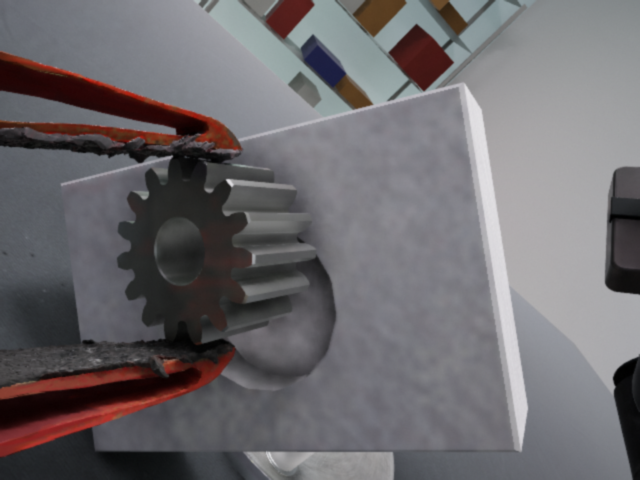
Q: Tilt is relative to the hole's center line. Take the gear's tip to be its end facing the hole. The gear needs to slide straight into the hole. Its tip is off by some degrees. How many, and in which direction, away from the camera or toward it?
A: 8 degrees, toward the camera.

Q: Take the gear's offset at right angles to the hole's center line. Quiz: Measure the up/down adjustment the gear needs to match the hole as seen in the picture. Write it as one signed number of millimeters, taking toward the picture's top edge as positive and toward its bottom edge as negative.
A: -16.2 mm

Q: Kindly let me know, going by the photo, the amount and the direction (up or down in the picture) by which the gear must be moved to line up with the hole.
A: Down, 16.2 mm
